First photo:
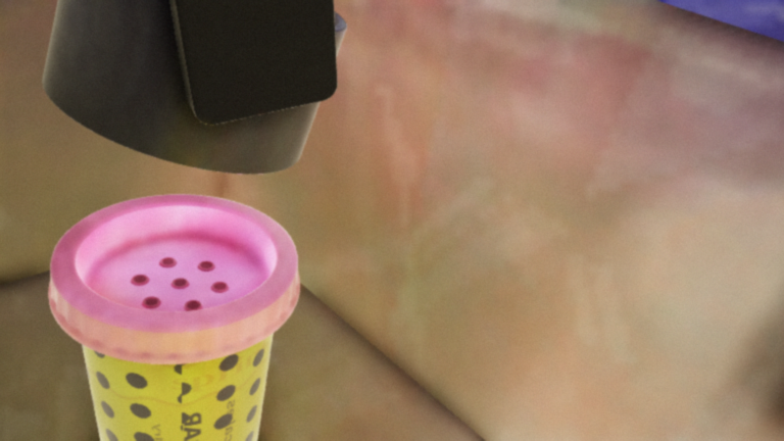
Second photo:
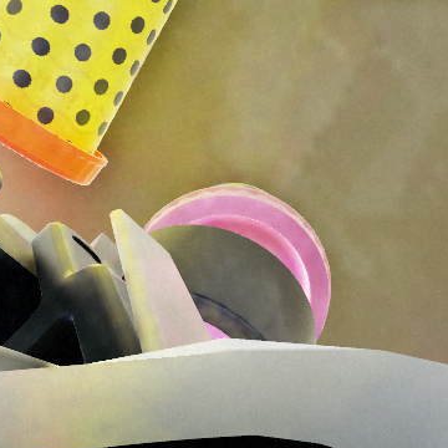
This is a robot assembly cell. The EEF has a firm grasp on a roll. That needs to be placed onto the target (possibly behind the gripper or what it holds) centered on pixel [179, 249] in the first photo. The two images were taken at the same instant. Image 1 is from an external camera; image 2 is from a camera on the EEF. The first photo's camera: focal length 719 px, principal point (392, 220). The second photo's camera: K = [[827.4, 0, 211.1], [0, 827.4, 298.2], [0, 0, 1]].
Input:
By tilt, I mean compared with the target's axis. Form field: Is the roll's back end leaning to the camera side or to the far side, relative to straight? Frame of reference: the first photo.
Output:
The back end leans 3° to the far side.

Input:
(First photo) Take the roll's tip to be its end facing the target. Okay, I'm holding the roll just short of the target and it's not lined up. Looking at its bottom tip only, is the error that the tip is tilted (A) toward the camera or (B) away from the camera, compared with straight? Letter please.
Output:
A

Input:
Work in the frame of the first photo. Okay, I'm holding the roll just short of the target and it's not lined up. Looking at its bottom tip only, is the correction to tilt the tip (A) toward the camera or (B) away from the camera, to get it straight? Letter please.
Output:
B

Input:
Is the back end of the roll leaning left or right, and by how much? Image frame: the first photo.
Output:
Right, 15°

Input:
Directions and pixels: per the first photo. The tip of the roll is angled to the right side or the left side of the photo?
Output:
It is angled to the left side.

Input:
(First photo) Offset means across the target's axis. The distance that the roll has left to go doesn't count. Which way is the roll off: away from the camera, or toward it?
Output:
toward

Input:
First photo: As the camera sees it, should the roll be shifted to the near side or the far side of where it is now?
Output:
the far side
